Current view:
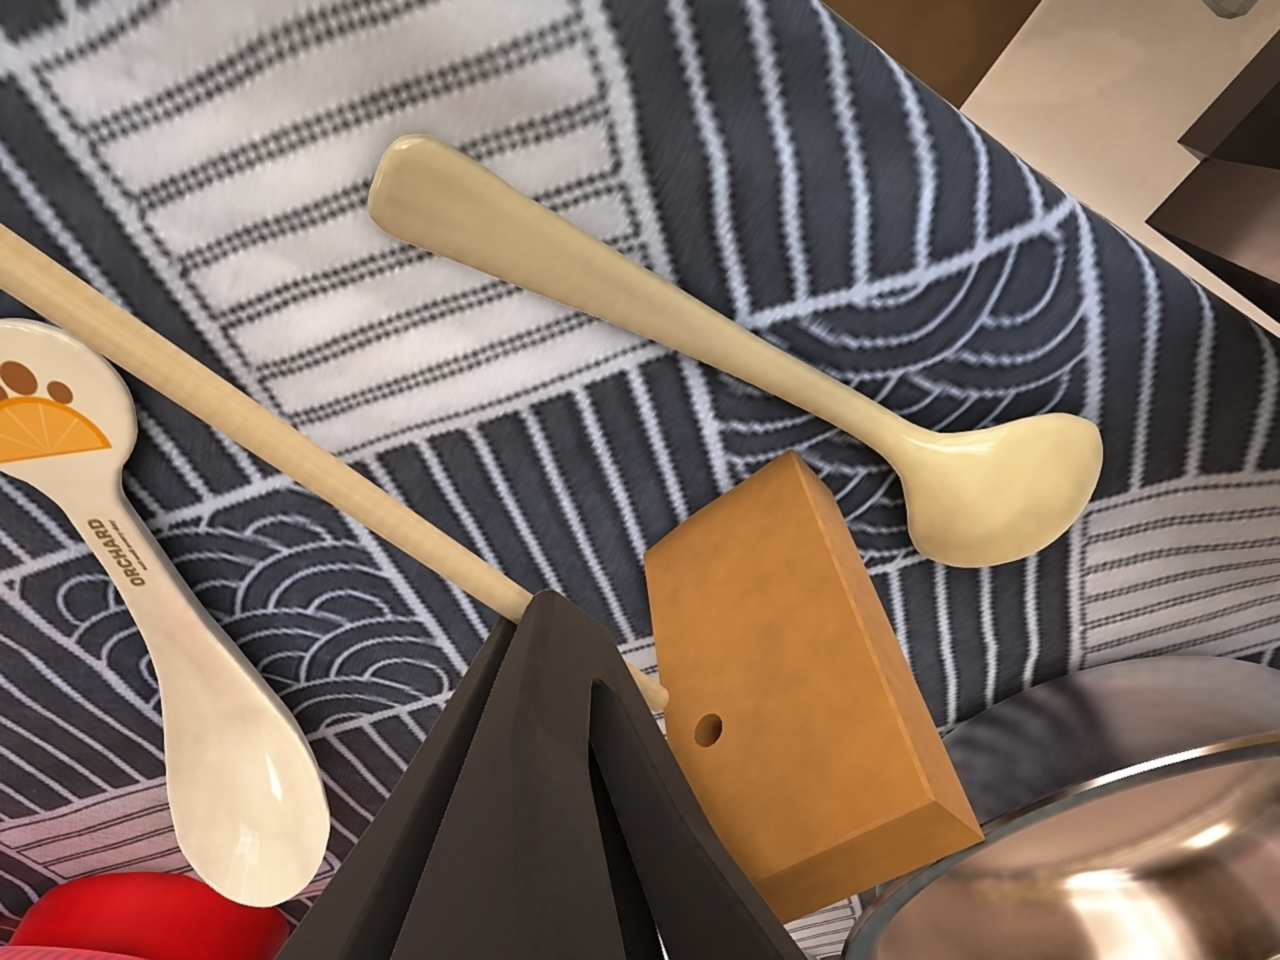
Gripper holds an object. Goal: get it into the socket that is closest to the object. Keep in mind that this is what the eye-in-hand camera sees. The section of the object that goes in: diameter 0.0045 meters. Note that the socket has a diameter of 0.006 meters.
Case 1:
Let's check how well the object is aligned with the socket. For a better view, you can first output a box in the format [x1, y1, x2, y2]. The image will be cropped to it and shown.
[630, 670, 750, 790]
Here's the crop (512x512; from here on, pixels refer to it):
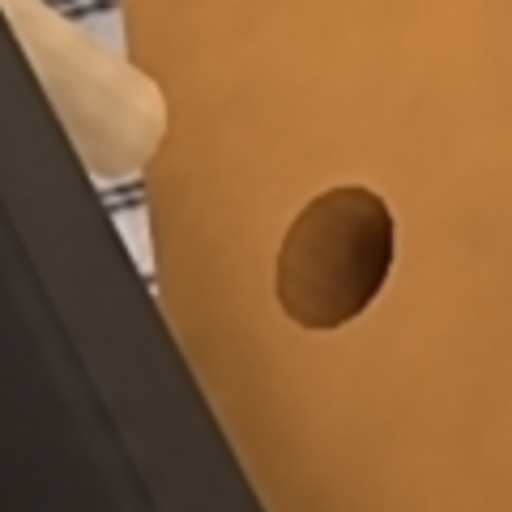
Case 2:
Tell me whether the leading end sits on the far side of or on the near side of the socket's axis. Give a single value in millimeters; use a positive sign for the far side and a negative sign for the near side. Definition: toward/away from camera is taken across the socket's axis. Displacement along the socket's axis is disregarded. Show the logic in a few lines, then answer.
Leading end at (128, 132), socket at (334, 256)
Gap along the axis ≈ 11.0 mm
Pushed straight in, it lands at (300, 246)
Its miss has a component of 34.0 px to the far side
Scale that way ≈ 18.31 px/mm
Offset = 34.0 / 18.31 = 1.9 mm
Answer: 1.9
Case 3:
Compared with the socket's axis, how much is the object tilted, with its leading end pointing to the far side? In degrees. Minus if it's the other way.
5
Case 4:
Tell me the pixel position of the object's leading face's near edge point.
(163, 156)
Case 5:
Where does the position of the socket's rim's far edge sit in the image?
(288, 226)
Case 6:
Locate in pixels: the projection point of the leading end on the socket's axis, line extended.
(161, 142)
